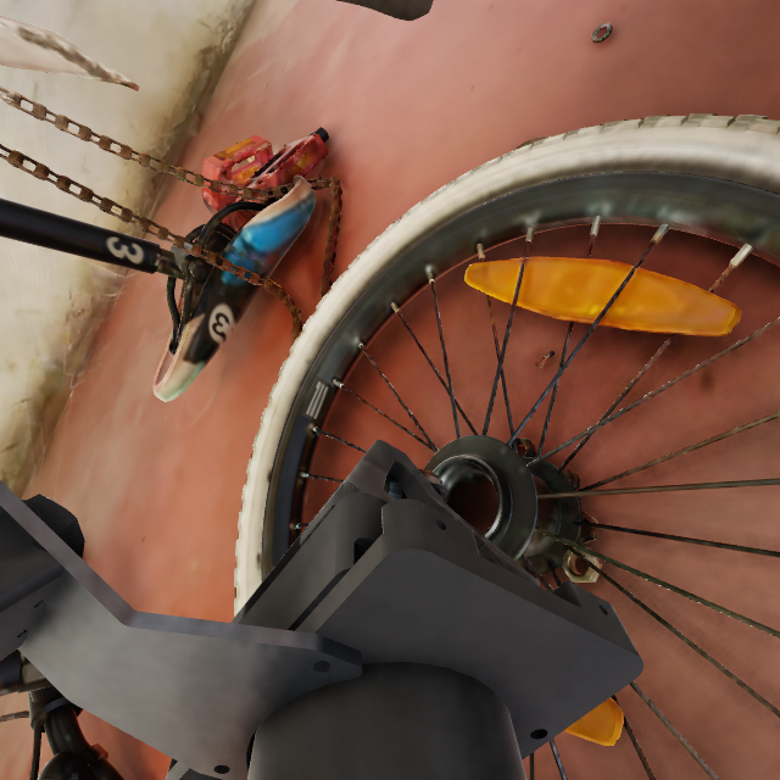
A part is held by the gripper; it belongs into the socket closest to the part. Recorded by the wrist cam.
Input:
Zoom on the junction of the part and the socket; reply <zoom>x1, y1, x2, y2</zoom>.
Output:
<zoom>310, 410, 490, 590</zoom>
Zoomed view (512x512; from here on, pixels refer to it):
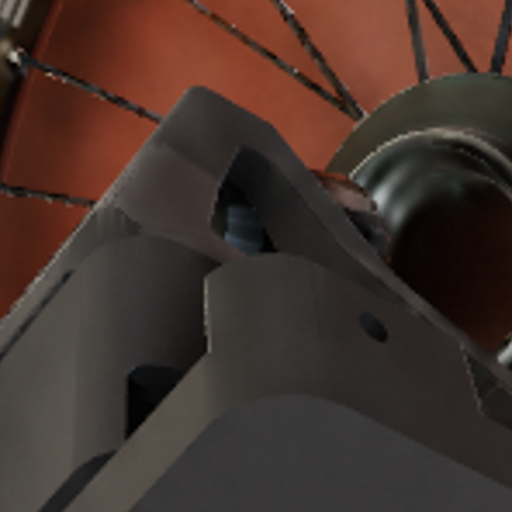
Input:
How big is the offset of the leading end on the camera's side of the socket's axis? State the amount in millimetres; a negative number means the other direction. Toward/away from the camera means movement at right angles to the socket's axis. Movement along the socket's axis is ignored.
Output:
-13
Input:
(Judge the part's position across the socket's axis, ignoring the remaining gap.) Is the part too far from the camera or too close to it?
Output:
Too far from the camera, by 13 mm.
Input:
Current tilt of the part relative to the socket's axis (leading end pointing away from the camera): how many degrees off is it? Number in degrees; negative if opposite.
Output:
-7
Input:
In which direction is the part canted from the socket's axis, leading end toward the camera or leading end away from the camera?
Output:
toward
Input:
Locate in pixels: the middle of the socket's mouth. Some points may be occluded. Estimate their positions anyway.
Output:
(423, 260)
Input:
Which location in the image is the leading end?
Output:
(336, 256)
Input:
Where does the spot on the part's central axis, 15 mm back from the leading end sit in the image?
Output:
(264, 242)
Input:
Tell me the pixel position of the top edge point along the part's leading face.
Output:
(349, 179)
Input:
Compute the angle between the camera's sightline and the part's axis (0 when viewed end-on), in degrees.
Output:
43 deg
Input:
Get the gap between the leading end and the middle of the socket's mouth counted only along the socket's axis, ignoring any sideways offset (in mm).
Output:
3 mm
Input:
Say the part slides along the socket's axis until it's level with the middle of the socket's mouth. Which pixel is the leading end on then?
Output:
(347, 258)
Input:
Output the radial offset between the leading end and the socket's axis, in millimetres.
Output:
14 mm
